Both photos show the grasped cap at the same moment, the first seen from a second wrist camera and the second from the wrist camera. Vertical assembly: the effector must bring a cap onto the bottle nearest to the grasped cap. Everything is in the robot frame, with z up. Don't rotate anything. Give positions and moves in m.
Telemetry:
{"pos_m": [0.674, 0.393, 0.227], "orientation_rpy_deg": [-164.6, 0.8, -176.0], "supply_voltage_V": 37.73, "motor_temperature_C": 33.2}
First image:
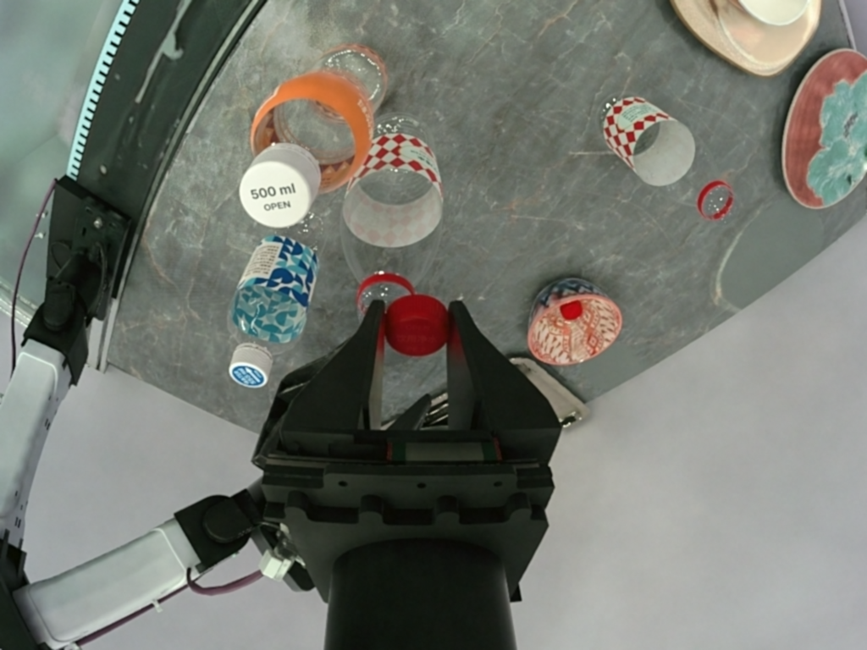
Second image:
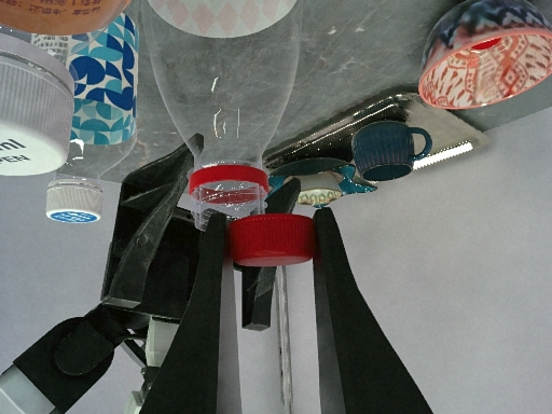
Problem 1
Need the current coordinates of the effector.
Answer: [0.674, 0.393, 0.227]

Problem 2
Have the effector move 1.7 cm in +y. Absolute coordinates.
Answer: [0.674, 0.410, 0.227]
